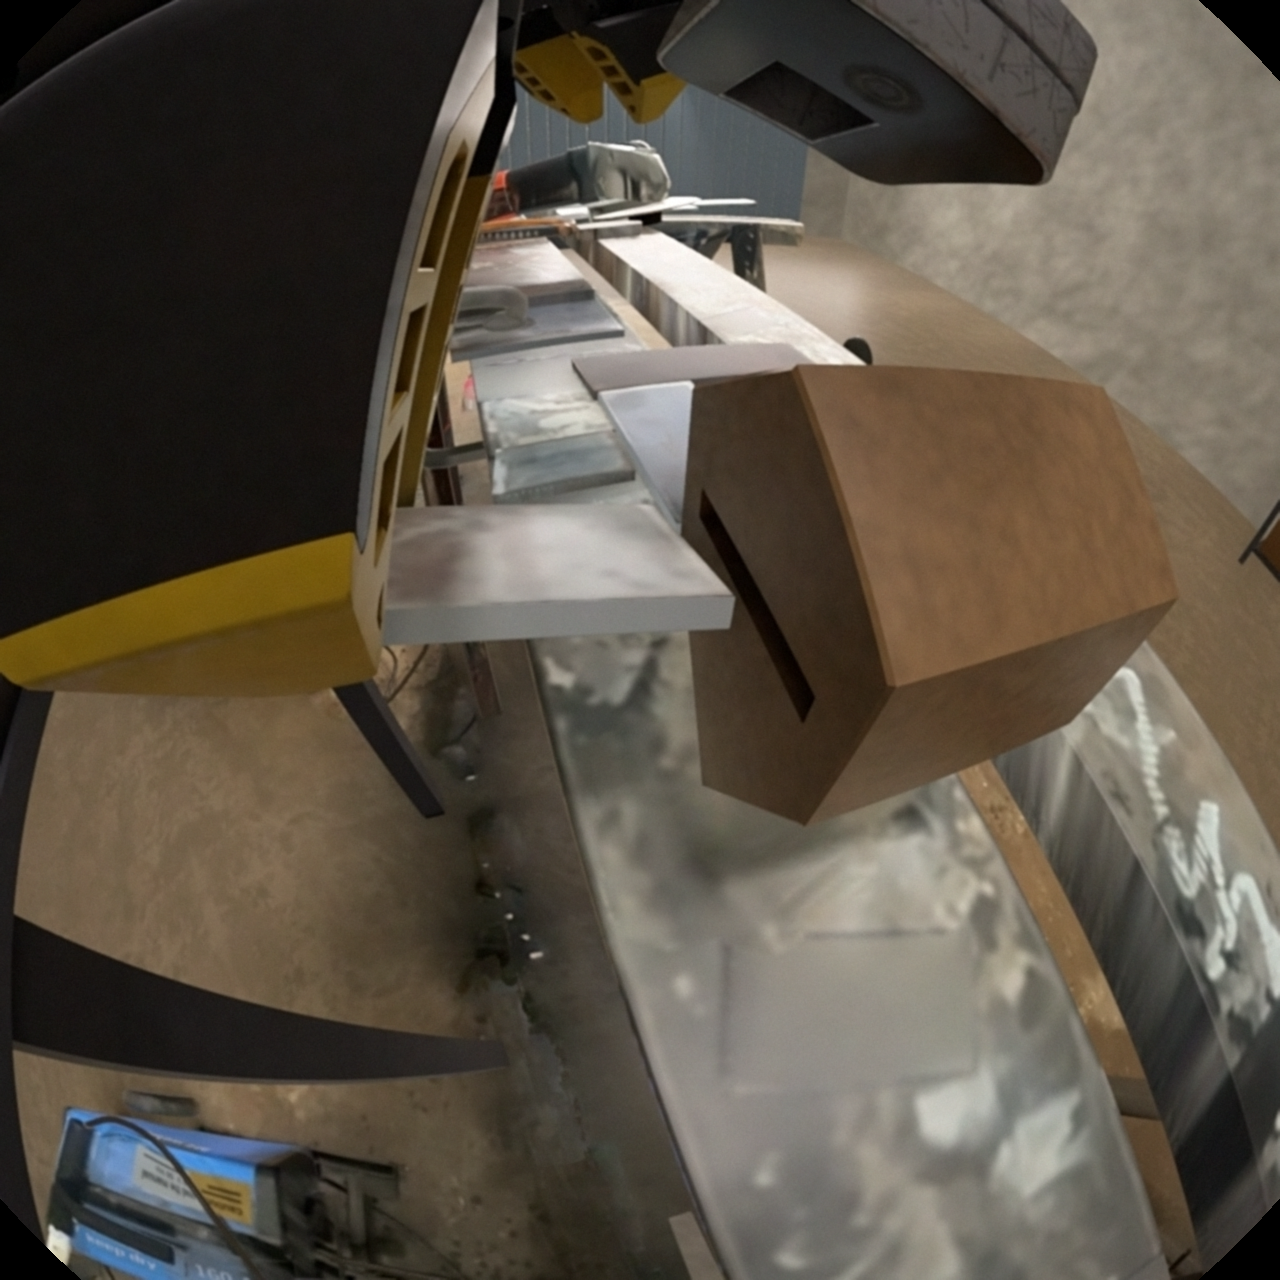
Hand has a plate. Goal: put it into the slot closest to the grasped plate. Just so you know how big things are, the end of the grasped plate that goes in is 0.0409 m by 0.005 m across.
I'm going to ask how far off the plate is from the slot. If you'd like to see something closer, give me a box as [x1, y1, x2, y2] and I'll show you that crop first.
[290, 220, 880, 810]
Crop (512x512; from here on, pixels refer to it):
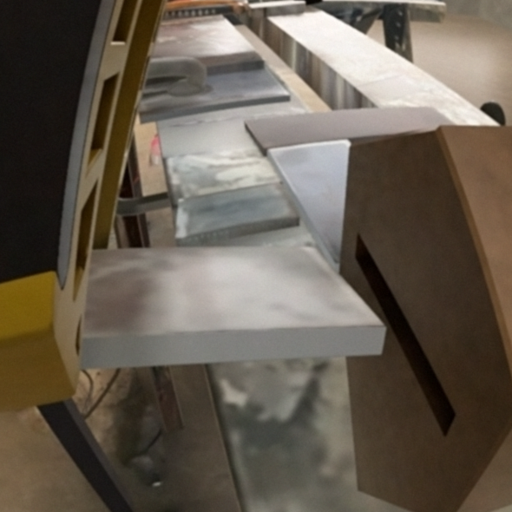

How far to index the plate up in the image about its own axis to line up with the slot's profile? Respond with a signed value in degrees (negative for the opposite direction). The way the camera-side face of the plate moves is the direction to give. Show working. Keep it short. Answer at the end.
Across its leading end, its midline runs from (343, 303) to (346, 278)
Matched to the slot, that would run from (341, 301) to (348, 281)
So it's rolled about 20° up in the image
Final answer: -20

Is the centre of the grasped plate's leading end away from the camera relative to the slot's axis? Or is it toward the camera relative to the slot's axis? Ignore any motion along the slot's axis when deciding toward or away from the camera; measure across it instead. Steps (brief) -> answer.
Leading end at (344, 291), slot at (397, 321)
Gap along the axis ≈ 4.7 mm
Pushed straight in, it lands at (368, 287)
Its miss has a component of 22.5 px away from the camera
Scale that way ≈ 1.94 px/mm
Offset = 22.5 / 1.94 = 11.6 mm
Final answer: away

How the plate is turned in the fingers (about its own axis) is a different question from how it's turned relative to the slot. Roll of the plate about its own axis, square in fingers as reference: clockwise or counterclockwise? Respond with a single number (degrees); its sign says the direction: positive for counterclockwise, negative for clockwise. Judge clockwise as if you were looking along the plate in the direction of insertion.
7

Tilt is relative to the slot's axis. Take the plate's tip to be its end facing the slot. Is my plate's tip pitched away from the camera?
Yes.

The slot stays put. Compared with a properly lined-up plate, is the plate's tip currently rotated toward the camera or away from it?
The tip is rotated 5° away from the camera.

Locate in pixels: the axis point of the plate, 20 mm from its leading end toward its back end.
(236, 292)

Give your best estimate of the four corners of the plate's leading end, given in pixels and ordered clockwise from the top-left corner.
(315, 247), (391, 325), (386, 355), (313, 268)

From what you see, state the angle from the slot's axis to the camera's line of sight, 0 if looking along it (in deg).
69

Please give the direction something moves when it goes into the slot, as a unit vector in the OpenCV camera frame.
[0.97, -0.18, 0.17]

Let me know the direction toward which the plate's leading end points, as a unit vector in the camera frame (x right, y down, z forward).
[0.96, -0.05, 0.27]

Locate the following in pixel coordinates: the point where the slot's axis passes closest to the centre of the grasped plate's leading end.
(370, 326)

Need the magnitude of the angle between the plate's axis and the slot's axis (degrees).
10
